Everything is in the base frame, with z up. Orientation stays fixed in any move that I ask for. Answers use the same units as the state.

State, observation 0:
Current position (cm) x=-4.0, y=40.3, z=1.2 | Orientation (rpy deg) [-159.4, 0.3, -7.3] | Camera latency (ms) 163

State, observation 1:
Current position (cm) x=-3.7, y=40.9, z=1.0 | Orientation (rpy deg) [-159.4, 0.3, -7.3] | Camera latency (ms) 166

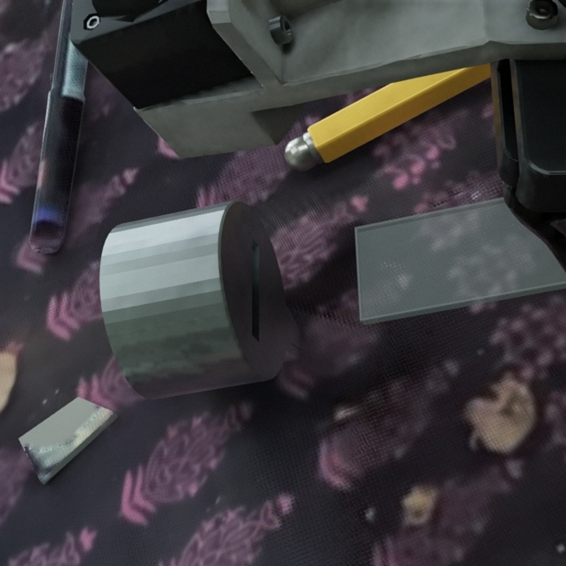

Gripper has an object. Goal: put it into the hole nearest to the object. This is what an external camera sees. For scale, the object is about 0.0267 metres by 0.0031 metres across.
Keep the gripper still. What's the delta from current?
x=0.0, y=0.0, z=0.0
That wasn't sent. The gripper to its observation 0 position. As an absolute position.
x=-4.0, y=40.3, z=1.2
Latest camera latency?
166 ms
